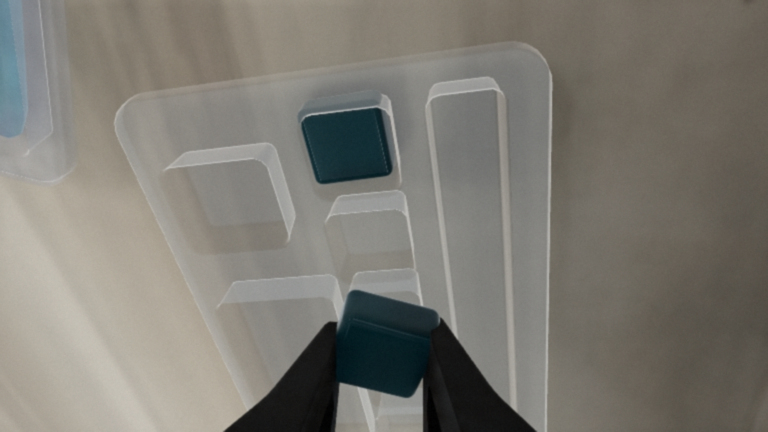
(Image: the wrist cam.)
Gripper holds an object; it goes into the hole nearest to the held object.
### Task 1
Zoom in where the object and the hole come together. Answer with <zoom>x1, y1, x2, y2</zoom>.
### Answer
<zoom>280, 140, 560, 420</zoom>
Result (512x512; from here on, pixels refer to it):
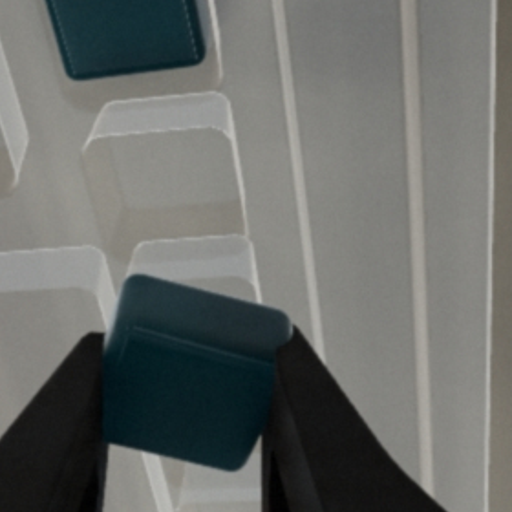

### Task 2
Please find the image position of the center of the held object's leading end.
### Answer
[188, 343]

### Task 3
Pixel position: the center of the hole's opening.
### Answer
[166, 199]

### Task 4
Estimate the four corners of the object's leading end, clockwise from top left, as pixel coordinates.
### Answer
[127, 262], [295, 305], [243, 416], [90, 379]

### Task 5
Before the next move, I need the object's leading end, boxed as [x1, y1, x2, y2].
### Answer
[90, 262, 295, 416]

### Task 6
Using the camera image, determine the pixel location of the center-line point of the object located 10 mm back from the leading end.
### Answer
[183, 408]

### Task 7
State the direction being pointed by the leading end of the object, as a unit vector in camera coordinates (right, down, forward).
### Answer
[0.06, -0.54, 0.84]

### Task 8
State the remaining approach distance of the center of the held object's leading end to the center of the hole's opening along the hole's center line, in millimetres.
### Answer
28.5 mm

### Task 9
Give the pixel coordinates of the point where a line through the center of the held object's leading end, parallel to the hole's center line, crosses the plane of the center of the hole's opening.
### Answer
[204, 202]

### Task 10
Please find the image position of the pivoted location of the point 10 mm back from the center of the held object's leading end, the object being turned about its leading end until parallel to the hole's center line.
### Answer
[181, 408]

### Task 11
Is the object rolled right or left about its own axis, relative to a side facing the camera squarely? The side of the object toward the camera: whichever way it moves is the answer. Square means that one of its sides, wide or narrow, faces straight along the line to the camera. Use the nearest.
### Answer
Right

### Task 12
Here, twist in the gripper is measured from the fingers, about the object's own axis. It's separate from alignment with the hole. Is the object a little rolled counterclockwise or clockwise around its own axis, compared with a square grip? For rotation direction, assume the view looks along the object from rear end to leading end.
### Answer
Clockwise

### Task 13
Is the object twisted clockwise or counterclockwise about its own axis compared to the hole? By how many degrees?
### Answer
24.6 degrees clockwise

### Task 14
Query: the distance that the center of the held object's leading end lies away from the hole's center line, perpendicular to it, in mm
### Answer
5.7
